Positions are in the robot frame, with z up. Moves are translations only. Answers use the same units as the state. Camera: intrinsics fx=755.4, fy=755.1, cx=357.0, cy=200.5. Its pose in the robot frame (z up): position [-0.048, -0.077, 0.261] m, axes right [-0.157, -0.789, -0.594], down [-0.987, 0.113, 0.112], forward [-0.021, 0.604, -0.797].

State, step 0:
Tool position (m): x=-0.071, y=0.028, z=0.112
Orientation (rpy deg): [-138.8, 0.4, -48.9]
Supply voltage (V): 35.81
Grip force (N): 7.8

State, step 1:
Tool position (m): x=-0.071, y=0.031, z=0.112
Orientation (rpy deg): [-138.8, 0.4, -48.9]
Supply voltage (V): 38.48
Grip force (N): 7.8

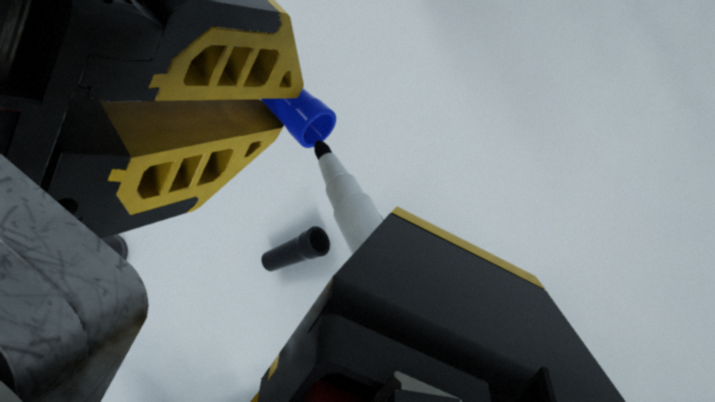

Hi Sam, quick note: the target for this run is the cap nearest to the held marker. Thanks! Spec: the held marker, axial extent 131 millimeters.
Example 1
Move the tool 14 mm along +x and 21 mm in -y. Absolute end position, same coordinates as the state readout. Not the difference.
x=-0.057, y=0.010, z=0.112
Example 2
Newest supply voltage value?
38.48 V
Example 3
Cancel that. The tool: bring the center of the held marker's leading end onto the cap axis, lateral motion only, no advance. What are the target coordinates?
x=-0.069, y=0.029, z=0.110
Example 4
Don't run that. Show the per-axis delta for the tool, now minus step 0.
x=0.000, y=0.003, z=0.000
